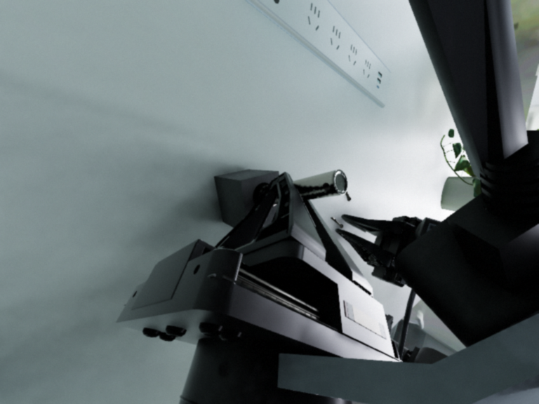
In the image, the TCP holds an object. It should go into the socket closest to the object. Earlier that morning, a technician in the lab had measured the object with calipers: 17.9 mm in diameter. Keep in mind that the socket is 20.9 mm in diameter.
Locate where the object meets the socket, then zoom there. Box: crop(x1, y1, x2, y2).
crop(220, 150, 350, 280)
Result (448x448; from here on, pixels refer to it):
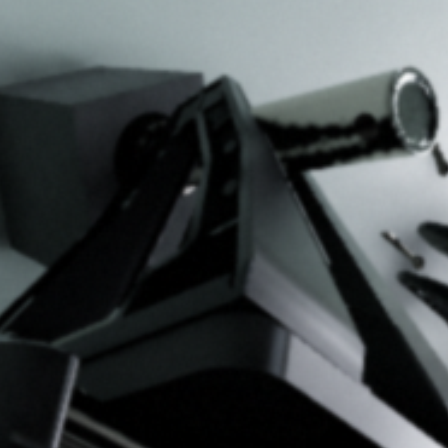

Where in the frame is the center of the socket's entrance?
(151, 157)

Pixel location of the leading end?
(166, 160)

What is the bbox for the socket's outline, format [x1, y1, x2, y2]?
[113, 112, 185, 202]

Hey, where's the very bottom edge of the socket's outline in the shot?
(141, 201)

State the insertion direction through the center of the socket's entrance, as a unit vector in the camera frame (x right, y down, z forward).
[-0.62, -0.16, 0.77]

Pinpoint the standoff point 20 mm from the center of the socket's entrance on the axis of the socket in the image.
(208, 170)

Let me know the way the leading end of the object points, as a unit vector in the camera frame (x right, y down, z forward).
[-0.62, 0.10, 0.78]

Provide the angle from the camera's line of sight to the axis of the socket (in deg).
38°

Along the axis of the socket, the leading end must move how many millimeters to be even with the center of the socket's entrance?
3 mm

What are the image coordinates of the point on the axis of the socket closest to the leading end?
(158, 159)

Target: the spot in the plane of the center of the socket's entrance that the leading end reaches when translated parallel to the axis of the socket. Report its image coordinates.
(158, 158)

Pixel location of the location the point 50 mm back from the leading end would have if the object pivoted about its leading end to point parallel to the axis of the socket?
(343, 201)

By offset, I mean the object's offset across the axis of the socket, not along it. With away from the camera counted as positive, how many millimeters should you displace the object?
-2 mm

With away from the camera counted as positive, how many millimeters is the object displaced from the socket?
2 mm

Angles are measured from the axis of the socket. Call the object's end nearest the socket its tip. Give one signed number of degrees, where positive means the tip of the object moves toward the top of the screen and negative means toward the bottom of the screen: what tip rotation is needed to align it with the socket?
15

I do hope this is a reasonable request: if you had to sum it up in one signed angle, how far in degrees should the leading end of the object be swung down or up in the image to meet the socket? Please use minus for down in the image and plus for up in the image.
+15°

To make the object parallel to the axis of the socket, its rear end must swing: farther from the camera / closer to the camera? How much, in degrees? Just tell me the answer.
farther, 3°
